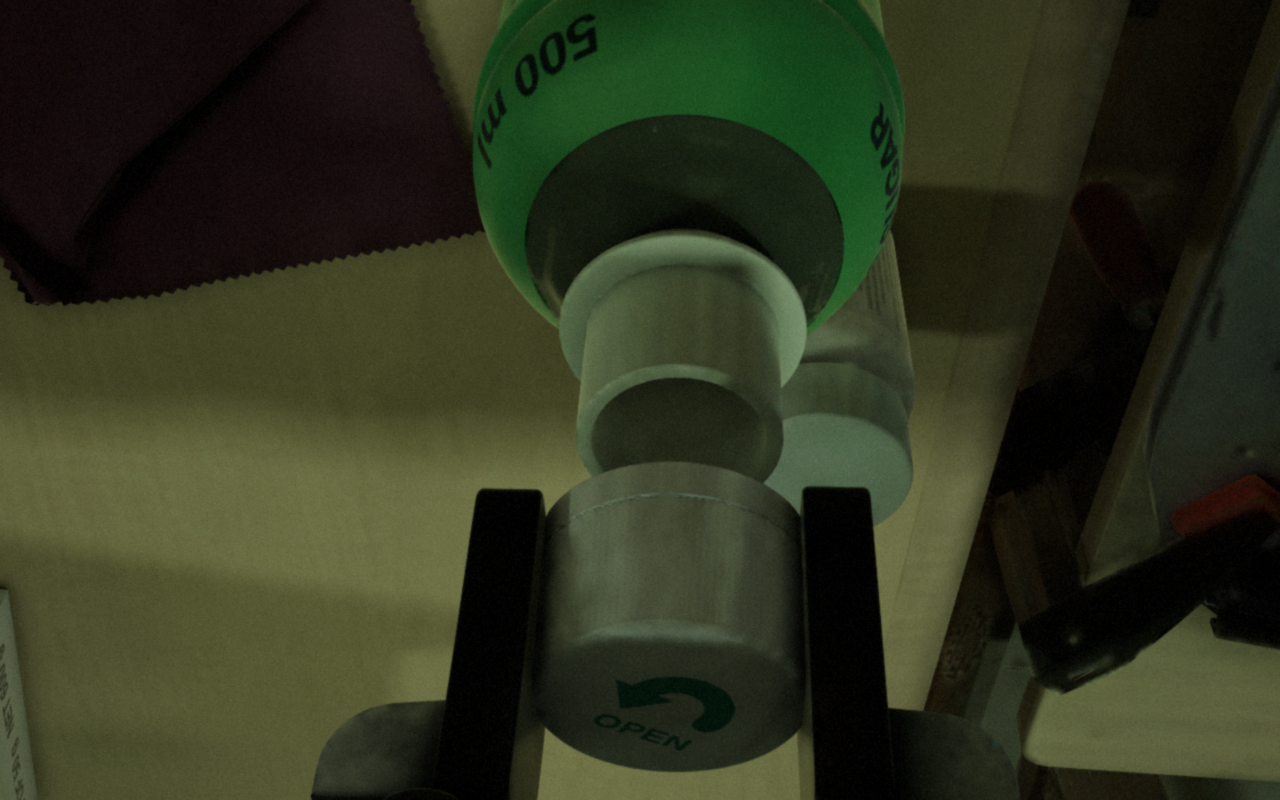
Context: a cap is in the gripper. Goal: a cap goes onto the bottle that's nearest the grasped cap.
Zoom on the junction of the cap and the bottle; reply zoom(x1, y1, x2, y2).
zoom(340, 240, 890, 790)
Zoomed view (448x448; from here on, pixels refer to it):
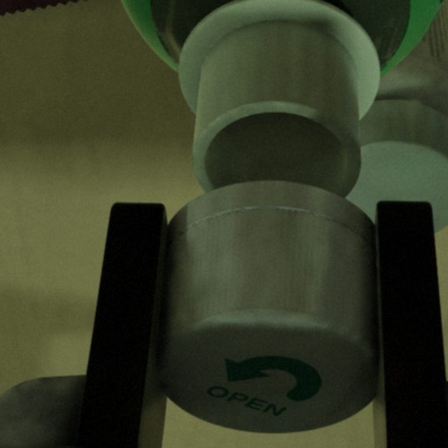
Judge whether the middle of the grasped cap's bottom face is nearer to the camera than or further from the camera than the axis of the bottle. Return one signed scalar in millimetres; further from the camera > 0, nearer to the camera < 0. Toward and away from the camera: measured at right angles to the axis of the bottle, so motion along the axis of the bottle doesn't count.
1.7
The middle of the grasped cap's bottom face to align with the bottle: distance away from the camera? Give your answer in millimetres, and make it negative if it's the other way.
-1.7
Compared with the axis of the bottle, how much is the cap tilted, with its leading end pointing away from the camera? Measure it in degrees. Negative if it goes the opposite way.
-4
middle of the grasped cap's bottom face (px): (272,250)
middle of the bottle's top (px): (276,165)
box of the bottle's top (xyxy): [191, 101, 361, 223]
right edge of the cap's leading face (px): (382,253)
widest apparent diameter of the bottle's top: 171 px
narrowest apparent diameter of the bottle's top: 121 px
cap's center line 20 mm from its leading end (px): (268,375)
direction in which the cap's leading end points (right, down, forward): [0.04, -0.73, 0.68]
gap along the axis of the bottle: 15.0 mm
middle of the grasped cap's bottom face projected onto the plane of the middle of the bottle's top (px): (274,174)
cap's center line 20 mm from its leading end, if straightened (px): (268,369)
